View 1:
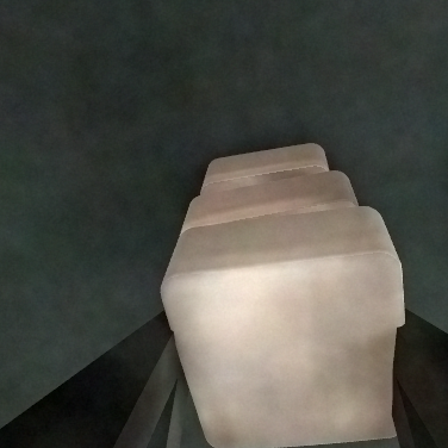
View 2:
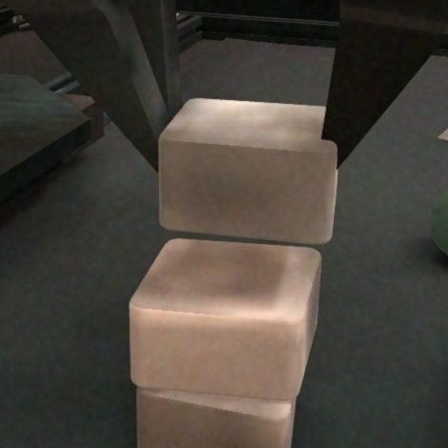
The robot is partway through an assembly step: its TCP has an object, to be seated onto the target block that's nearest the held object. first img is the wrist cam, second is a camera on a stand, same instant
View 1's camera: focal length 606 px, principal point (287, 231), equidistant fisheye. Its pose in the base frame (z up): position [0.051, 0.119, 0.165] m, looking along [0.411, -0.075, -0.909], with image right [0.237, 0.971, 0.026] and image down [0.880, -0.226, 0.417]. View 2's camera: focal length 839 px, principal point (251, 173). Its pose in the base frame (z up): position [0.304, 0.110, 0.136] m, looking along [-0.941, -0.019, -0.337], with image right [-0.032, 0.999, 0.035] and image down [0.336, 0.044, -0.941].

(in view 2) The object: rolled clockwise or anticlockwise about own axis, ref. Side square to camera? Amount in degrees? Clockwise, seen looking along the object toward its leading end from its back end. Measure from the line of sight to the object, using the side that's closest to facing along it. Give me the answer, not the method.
Clockwise, 6.7°

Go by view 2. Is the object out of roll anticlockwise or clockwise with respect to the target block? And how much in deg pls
Clockwise, 0.6°

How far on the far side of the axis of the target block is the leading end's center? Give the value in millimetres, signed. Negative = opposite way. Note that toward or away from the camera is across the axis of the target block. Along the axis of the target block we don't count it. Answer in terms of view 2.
+4.6

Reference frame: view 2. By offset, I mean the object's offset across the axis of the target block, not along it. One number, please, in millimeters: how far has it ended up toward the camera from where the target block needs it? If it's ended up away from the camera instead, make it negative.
-4.6 mm

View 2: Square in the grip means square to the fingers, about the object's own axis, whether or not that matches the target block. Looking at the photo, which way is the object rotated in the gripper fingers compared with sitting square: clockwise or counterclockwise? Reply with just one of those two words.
counterclockwise

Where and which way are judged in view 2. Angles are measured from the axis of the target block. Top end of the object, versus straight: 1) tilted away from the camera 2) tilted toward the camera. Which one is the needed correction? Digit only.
2

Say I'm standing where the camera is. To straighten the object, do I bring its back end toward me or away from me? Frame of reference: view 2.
Toward

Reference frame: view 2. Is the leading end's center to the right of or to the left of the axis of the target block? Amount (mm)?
Right, 4.1 mm

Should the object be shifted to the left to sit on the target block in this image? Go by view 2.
Yes
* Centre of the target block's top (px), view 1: (277, 292)
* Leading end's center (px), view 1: (291, 306)
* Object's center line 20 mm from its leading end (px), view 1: (294, 363)
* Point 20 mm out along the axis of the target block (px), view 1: (278, 341)
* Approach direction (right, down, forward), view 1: [-0.03, -0.42, 0.91]
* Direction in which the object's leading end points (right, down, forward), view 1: [-0.01, -0.39, 0.92]
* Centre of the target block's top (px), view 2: (231, 272)
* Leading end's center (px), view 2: (251, 208)
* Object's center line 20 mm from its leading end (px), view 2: (253, 128)
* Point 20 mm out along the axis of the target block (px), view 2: (234, 195)
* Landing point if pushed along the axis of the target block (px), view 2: (249, 264)
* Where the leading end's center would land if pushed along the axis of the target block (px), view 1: (289, 270)
